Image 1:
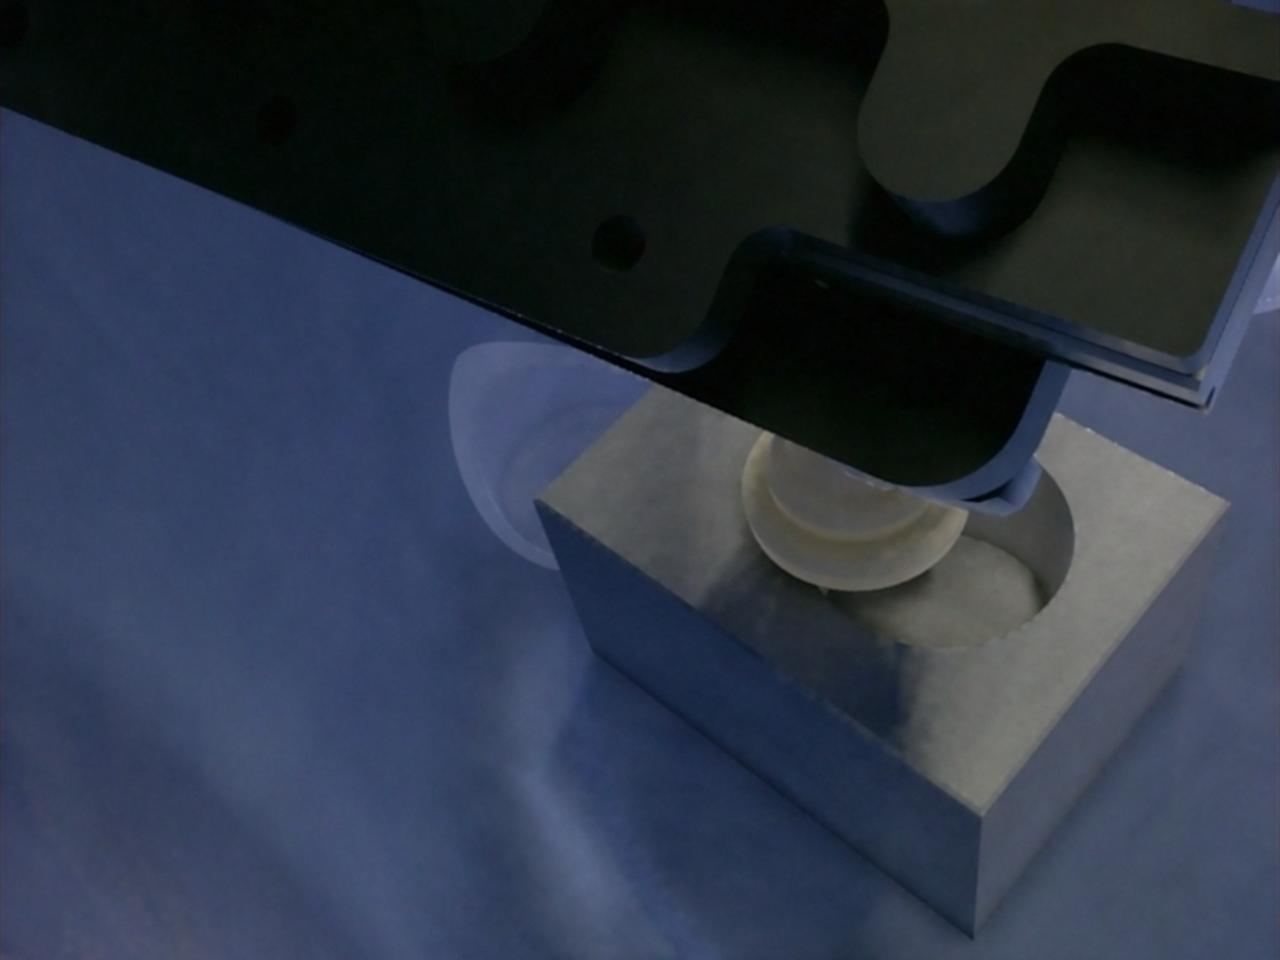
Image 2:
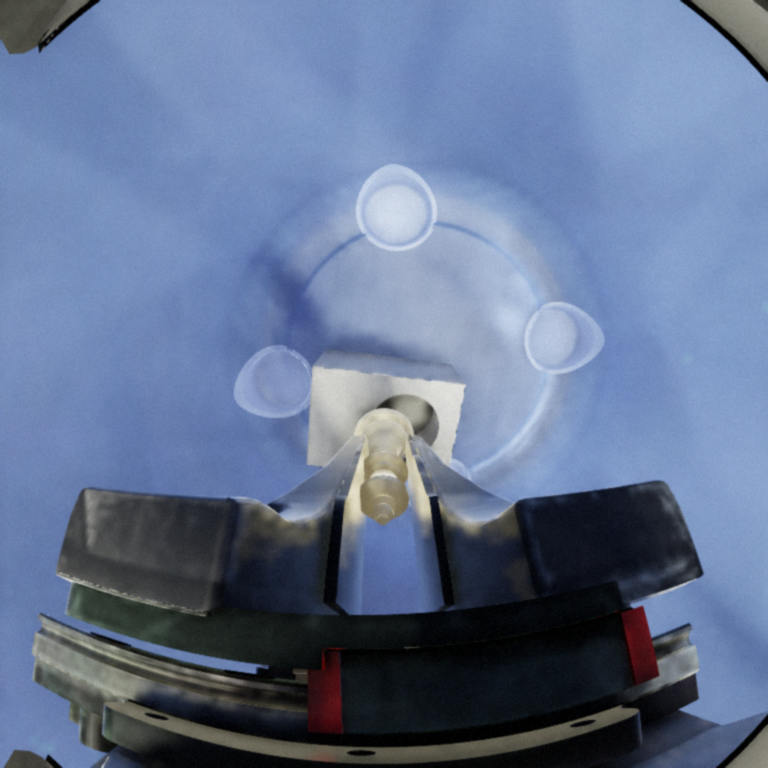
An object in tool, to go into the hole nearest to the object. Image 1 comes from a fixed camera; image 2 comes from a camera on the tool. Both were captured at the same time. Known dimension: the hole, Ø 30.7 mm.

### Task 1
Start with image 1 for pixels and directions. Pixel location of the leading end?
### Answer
(856, 496)
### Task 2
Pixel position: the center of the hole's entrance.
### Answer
(936, 531)
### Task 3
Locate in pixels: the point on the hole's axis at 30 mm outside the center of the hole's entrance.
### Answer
(937, 362)
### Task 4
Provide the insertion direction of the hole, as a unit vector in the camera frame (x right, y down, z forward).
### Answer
[0.17, 0.58, 0.79]
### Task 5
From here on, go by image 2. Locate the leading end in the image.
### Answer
(384, 435)
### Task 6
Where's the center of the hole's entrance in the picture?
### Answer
(404, 427)
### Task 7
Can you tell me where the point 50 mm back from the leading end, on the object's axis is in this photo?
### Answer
(383, 500)
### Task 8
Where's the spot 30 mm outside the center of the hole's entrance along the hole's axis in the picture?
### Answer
(407, 458)
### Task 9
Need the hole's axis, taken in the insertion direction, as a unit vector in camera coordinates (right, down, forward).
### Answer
[0.01, -0.27, 0.96]
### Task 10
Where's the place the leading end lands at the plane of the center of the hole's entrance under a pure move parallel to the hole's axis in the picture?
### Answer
(384, 432)
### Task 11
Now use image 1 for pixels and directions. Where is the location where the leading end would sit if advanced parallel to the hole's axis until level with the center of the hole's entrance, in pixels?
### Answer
(858, 514)
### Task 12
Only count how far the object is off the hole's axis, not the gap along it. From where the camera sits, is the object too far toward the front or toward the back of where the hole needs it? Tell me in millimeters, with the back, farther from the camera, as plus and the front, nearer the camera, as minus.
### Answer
+2.7 mm
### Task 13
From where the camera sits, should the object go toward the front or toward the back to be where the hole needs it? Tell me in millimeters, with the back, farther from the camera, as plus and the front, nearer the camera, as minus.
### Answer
-2.7 mm
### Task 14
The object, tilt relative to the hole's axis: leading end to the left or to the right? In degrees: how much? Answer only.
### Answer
0 degrees
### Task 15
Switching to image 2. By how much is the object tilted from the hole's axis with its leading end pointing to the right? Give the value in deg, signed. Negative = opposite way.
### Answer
0
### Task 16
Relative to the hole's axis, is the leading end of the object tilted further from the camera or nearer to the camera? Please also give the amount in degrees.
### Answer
nearer, 1 degree
